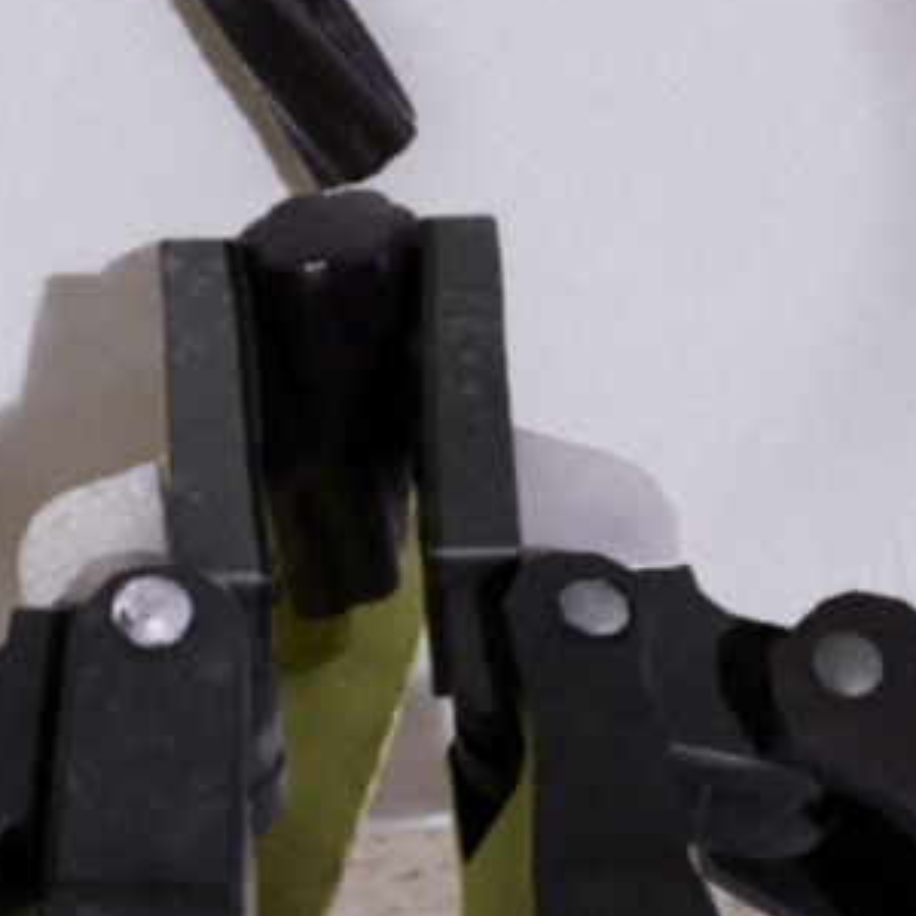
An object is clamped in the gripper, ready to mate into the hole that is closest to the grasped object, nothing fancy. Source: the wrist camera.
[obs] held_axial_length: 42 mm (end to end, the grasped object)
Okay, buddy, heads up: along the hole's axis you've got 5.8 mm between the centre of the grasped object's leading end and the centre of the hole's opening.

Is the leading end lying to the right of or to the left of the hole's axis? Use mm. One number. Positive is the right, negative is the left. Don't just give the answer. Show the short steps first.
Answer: Leading end at (330, 577), hole at (266, 614)
Gap along the axis ≈ 5.8 mm
Pushed straight in, it lands at (320, 617)
Its miss has a component of 53.1 px to the right
Scale that way ≈ 9.76 px/mm
Offset = 53.1 / 9.76 = 5.4 mm
Answer: 5.4

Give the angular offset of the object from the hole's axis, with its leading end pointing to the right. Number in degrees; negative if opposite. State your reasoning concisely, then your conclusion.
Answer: Leading end at (330, 577)
30 mm back along its center line: (321, 331)
If it were straight, that would be at (391, 335)
The difference has a component of 69.4 px to the left
At about 10.93 px/mm, that's 69.4 / 10.93 = 6.3 mm
Its tail end leans asin(6.3 / 30) = 12° that way, so its leading end points to the right
Answer: 12

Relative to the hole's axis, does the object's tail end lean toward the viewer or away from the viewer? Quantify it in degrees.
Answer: Toward, 2°

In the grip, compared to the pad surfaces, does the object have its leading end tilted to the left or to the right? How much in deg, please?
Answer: Right, 2°

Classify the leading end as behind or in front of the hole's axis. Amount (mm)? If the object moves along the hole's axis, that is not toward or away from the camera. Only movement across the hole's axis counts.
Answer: Behind, 1.6 mm

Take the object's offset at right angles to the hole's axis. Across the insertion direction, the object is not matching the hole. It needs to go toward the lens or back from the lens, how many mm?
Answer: Toward the lens, 1.6 mm.
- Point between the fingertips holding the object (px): (337, 312)
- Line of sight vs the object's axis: 49°
